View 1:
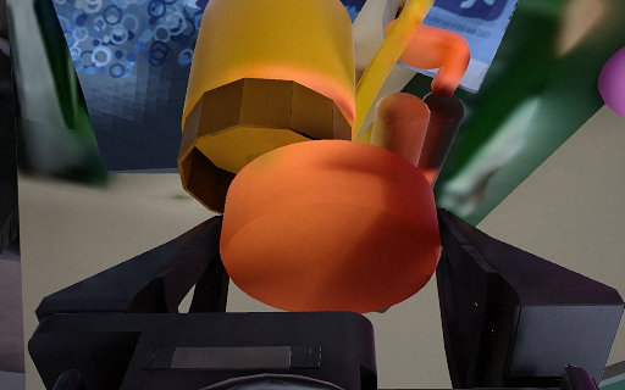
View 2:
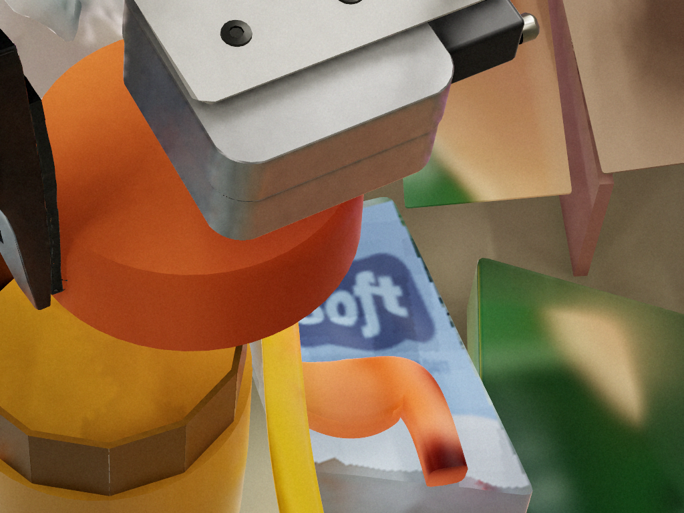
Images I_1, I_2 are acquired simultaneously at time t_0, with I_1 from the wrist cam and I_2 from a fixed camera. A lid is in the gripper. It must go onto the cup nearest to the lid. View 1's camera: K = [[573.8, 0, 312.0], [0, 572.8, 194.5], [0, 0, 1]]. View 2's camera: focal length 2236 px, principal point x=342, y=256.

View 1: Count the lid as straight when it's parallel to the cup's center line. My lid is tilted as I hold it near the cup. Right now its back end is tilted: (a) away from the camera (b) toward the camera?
b
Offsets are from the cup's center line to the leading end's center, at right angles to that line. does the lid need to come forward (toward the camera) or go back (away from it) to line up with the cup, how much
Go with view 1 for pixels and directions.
back, 6.9 mm
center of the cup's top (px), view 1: x=265, y=181
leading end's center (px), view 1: x=329, y=209
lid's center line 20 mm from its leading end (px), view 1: x=329, y=259
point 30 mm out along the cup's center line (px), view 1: x=258, y=254
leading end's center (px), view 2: x=193, y=218
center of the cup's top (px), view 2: x=98, y=315
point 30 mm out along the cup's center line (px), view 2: x=96, y=236
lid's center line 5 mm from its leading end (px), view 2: x=192, y=203
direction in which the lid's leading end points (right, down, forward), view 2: [-0.04, 0.62, 0.78]
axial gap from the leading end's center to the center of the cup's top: 15.2 mm
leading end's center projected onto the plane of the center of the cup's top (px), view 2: x=191, y=259
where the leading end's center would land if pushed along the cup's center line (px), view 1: x=330, y=173
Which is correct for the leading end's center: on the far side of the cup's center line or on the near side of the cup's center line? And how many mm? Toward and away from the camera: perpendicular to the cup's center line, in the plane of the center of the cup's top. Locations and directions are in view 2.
far side, 14.3 mm
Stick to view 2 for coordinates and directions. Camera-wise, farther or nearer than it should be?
Farther
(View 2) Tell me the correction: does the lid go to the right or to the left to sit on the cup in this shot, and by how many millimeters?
To the left, 19.6 millimeters
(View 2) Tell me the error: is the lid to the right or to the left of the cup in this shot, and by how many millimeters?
To the right, 19.6 millimeters
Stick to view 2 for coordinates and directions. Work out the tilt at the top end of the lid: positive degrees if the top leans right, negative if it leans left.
-2°
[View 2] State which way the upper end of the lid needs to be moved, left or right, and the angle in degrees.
Right, 2 degrees
